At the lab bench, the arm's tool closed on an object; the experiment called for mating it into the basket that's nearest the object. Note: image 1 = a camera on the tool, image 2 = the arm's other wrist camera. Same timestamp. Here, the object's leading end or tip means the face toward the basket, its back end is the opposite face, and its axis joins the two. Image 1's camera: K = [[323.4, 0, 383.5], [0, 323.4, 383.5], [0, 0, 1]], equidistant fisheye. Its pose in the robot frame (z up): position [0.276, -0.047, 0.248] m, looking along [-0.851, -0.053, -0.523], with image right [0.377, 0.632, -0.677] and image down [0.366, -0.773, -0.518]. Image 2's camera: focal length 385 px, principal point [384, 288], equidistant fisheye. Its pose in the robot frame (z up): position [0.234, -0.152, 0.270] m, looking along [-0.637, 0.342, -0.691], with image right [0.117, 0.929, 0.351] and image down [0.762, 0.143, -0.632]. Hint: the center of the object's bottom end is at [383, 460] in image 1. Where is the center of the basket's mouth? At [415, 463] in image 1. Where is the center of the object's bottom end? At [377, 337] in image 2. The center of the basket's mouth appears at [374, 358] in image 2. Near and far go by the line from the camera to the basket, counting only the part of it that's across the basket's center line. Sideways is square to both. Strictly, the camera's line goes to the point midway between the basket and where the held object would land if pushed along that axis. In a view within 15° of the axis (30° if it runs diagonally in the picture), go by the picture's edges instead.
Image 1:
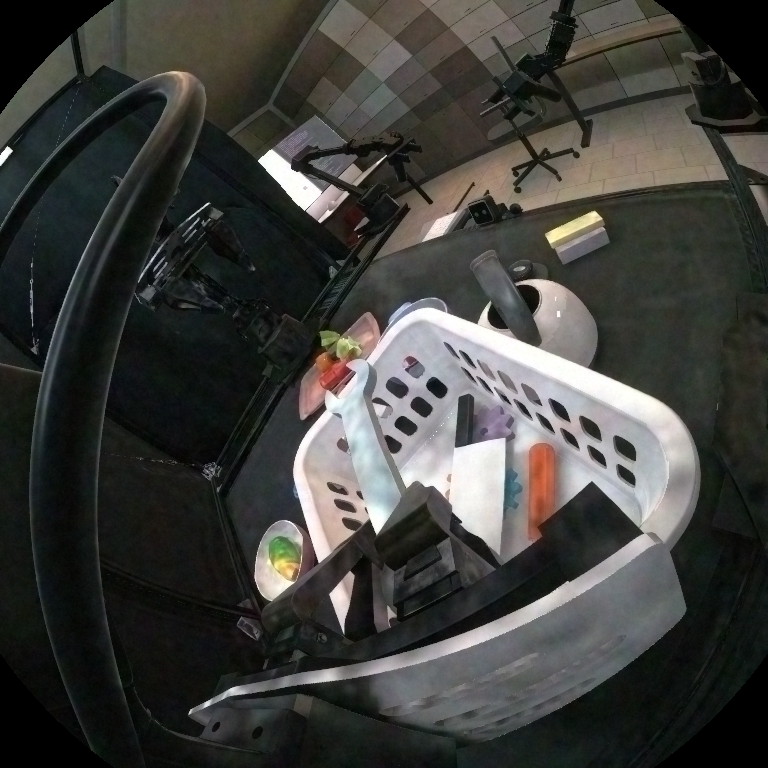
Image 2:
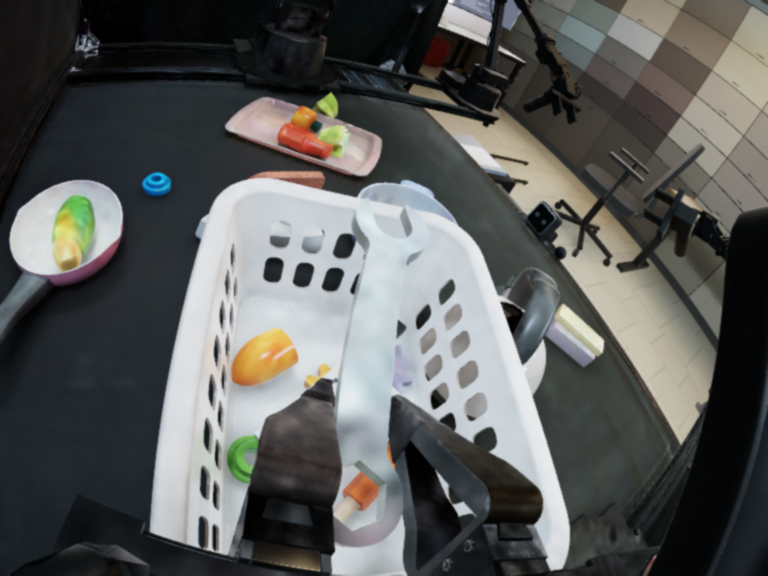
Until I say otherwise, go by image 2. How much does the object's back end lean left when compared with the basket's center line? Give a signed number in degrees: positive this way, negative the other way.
-2
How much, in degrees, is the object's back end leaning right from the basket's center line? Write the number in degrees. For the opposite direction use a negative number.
+2
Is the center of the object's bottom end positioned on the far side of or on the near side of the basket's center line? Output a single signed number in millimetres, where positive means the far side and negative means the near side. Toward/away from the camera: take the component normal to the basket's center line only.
-6.8
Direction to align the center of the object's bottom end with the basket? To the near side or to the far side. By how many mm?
6.8 mm to the far side
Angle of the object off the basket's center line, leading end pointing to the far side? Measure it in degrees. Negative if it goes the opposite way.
+3
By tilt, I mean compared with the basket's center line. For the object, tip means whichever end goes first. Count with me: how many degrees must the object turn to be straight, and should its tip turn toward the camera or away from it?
3 degrees, toward the camera.
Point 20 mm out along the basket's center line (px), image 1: [393, 451]
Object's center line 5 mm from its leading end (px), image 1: [377, 457]
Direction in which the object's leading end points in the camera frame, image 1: [0.65, 0.49, 0.58]
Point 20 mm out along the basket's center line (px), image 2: [388, 338]
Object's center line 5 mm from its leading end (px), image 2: [380, 332]
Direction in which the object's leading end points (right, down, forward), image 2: [-0.35, 0.58, 0.73]
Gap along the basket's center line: 24.0 mm
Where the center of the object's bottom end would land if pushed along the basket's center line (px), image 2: [361, 362]
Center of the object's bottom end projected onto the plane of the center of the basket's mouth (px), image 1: [409, 475]
